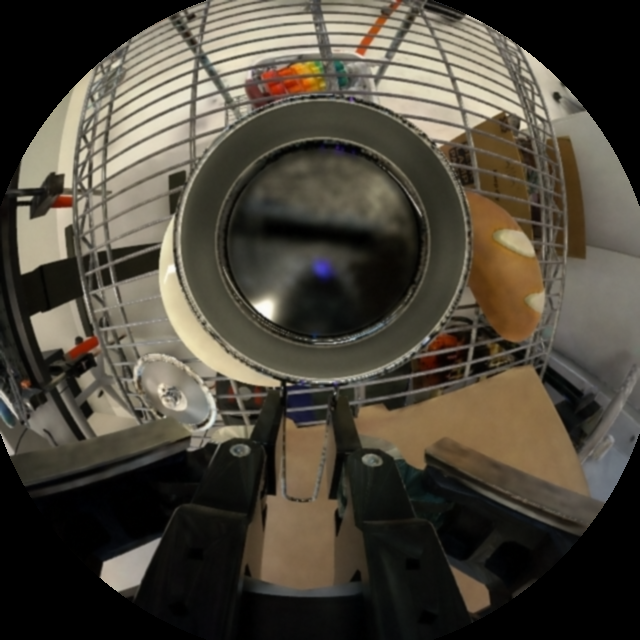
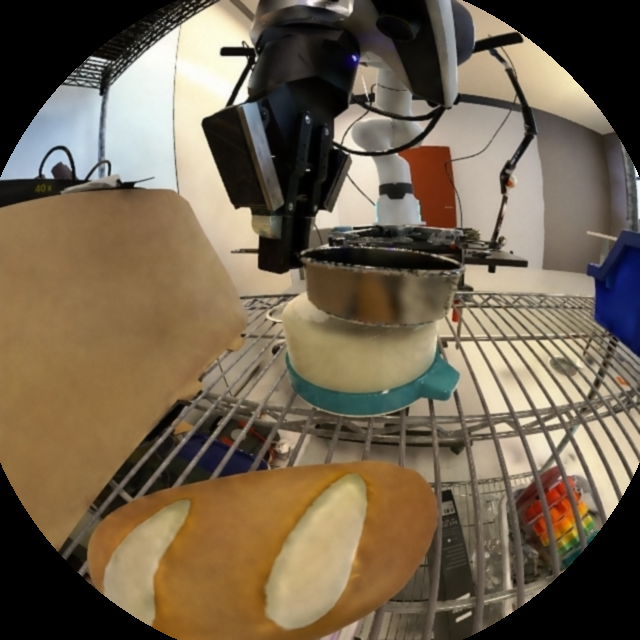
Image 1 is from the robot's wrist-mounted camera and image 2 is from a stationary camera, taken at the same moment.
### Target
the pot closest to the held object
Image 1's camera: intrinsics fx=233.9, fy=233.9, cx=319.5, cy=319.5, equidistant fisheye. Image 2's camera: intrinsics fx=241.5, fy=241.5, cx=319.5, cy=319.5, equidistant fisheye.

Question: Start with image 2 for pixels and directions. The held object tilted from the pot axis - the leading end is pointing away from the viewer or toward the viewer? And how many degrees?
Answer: 1° toward
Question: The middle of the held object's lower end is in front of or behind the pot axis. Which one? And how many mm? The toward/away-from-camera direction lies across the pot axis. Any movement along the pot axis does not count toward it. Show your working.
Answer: Image 2: leading end at (378, 299), pot at (359, 297)
Image 1: leading end at (323, 238), pot at (263, 282)
Let g be the gap along the axis, d the offset away from image 2's camera, and s the offset to the right in image 2
s ≈ 13.1 mm
In image 2 it looks -2.3 mm out along the axis: 0.95 g + 0.31 d - 0.01 s = -2.3
In image 1 it looks -29.1 mm out along the axis: 0.26 g + 0.83 d - 0.49 s = -29.1
Solving: g = 7.4 mm, d = -29.6 mm
=> 29.6 mm in front
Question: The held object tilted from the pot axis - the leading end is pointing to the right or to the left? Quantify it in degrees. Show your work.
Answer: Leading end at (378, 299)
20 mm back along its center line: (381, 267)
If it were straight, that would be at (377, 267)
The difference has a component of 3.8 px to the right
At about 1.67 px/mm, that's 3.8 / 1.67 = 2.3 mm
Its rear end leans asin(2.3 / 20) = 7° that way, so its leading end points to the left
=> 7° left
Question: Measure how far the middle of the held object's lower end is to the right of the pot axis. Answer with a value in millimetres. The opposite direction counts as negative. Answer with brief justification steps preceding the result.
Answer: Leading end at (378, 299), pot at (359, 297)
Gap along the axis ≈ 7.4 mm
Pushed straight on, it lands at (379, 310)
Its miss has a component of 19.0 px to the right
Scale that way ≈ 1.45 px/mm
Offset = 19.0 / 1.45 = 13.1 mm
=> 13.1
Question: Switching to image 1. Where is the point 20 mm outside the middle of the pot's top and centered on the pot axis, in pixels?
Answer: (253, 292)
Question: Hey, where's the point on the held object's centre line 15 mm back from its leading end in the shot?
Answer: (324, 233)
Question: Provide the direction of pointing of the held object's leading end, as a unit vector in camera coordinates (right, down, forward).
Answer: [-0.01, -0.23, 0.97]
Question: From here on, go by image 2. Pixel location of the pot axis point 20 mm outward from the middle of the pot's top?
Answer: (357, 270)
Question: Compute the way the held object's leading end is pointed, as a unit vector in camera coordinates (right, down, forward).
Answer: [0.00, 0.92, 0.39]
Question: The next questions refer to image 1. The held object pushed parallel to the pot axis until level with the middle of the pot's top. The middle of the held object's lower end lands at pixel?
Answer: (322, 238)
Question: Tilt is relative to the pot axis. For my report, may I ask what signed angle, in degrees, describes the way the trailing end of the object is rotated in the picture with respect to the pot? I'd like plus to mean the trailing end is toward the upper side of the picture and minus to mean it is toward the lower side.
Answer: +6°
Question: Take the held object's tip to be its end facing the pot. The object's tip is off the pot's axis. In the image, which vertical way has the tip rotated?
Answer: Down
